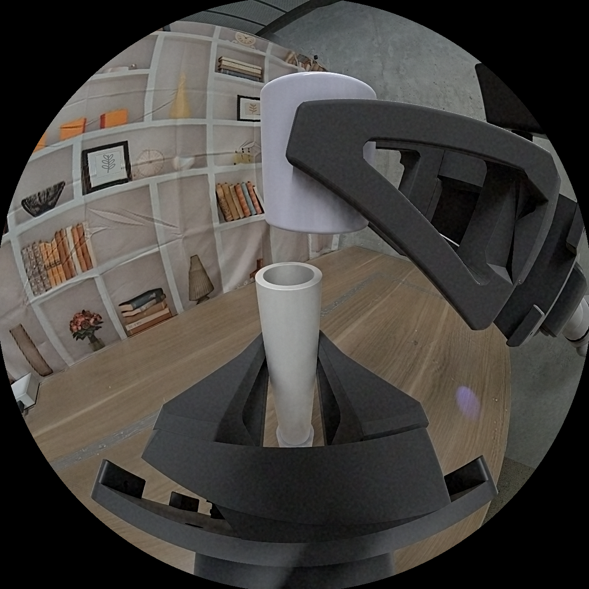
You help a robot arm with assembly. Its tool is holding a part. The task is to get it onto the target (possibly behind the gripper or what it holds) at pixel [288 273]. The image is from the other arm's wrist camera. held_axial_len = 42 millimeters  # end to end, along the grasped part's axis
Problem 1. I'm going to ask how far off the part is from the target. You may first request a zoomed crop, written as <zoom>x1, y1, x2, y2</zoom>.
<zoom>170, 60, 490, 380</zoom>
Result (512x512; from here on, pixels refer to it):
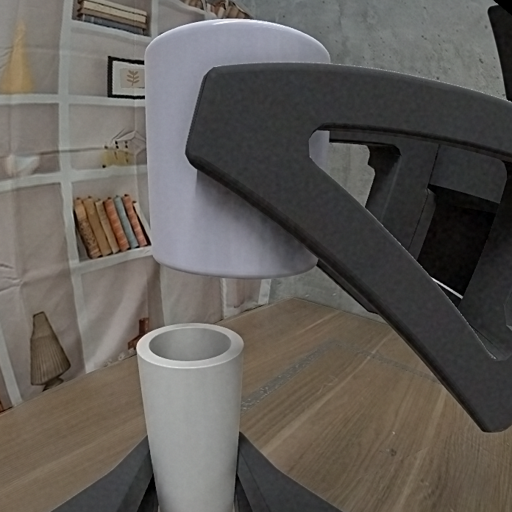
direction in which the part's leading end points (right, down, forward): [0.01, 0.81, 0.59]
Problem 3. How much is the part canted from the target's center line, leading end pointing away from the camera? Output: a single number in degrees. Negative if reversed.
+6
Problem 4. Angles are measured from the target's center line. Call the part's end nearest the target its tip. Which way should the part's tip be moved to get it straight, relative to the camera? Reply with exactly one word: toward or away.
toward
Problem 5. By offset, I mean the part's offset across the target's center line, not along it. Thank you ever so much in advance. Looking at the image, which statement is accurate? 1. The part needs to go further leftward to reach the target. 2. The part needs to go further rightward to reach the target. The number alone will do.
1
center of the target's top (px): [189, 341]
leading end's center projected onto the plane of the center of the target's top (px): [233, 350]
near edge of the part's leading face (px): [242, 281]
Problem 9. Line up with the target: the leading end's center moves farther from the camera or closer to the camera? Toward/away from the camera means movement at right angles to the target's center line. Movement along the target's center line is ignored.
farther
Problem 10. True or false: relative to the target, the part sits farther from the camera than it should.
False
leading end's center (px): [235, 254]
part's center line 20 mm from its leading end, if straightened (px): [235, 157]
